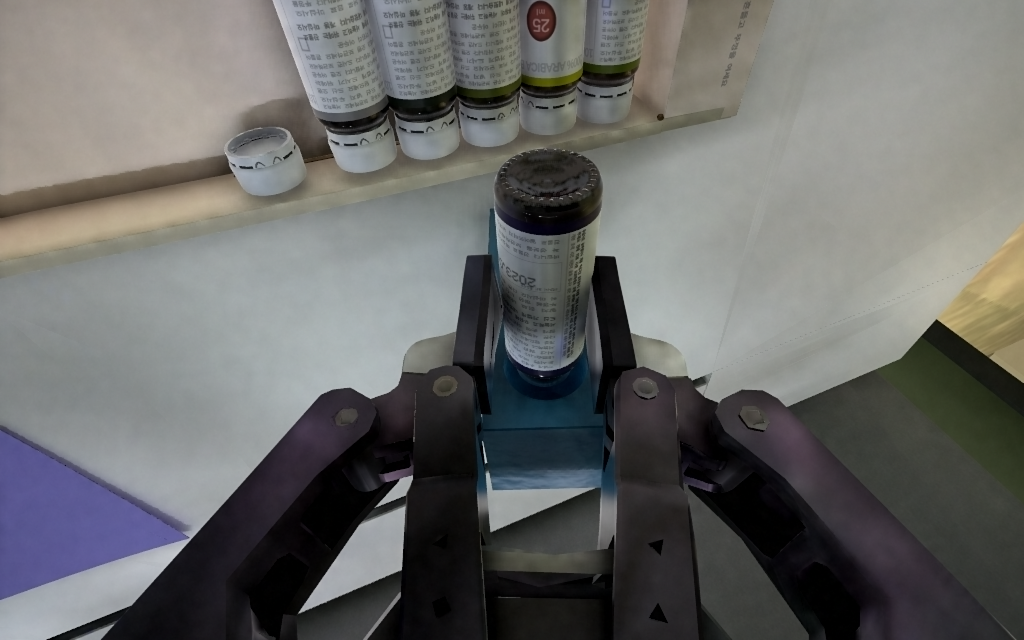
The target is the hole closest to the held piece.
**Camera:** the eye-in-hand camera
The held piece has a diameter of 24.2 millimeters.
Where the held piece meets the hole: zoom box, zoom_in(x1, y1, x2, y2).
zoom_in(370, 170, 790, 590)
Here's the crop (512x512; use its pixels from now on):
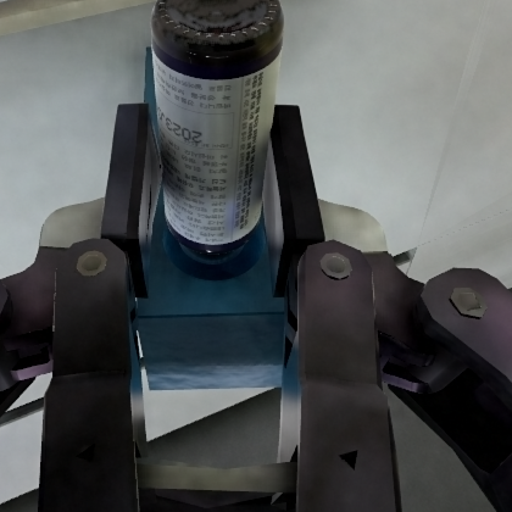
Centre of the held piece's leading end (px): (211, 235)
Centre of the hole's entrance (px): (213, 236)
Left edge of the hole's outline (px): (162, 235)
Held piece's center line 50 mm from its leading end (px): (215, 92)
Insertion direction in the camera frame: [0.05, 0.66, 0.75]
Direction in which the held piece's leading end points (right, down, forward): [0.04, 0.65, 0.76]
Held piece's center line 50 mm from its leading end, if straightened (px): (213, 89)
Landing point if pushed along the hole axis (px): (211, 242)
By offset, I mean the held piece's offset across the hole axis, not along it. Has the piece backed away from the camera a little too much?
No
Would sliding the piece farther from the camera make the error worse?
No
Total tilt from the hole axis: 1°
